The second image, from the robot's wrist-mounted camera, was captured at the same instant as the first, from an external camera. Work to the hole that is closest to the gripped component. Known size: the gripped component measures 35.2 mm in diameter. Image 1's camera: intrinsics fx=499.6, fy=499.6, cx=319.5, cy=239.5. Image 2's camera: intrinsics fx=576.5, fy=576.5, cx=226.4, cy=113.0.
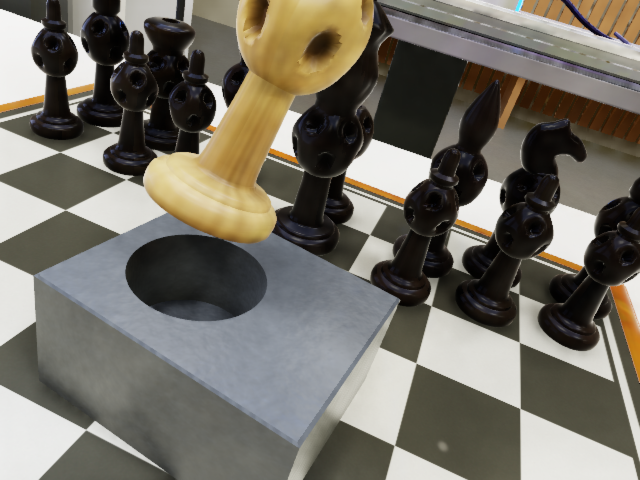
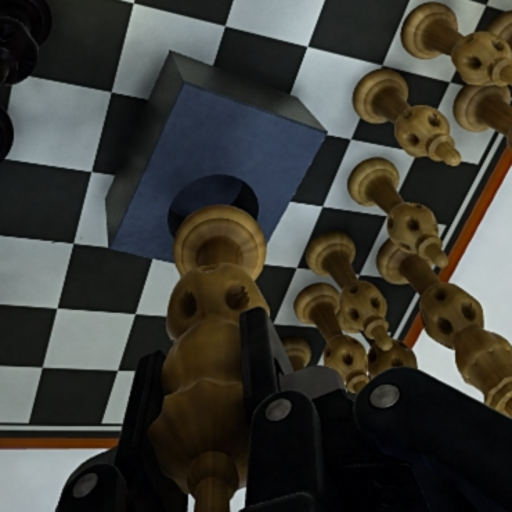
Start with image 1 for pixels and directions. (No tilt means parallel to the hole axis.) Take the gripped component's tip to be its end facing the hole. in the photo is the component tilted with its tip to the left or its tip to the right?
left

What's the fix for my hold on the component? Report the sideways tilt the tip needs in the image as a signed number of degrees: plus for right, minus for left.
15.4°

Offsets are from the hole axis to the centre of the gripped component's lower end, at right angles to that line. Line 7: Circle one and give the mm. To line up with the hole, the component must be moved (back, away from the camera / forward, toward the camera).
Forward, toward the camera, 2.0 mm

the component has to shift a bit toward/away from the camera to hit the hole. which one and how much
toward, 2.0 mm

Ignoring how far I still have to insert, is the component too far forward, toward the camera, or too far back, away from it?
It's too far back.

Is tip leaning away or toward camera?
toward

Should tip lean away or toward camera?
away
